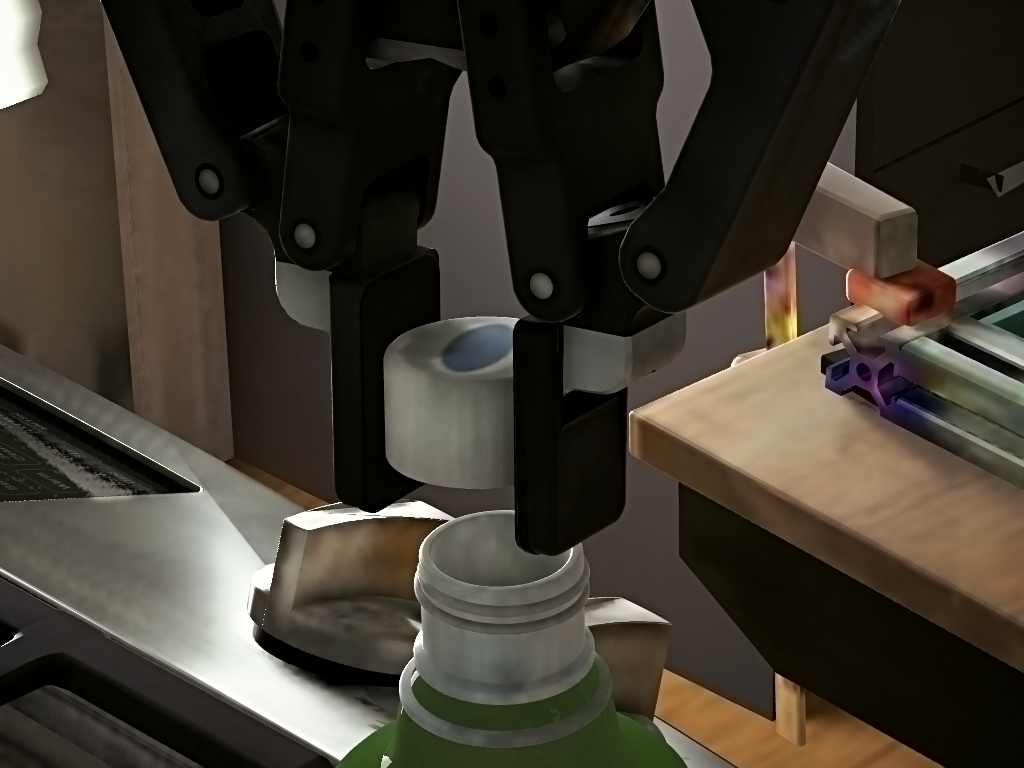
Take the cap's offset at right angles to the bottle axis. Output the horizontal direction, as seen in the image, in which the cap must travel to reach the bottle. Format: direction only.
right
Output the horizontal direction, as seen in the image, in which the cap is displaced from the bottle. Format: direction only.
left
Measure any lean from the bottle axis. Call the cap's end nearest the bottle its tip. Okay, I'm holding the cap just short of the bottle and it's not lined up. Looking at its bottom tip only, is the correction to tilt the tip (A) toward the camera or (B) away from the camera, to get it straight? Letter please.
B
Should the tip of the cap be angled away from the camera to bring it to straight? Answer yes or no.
yes
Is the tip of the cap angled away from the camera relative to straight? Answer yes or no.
no
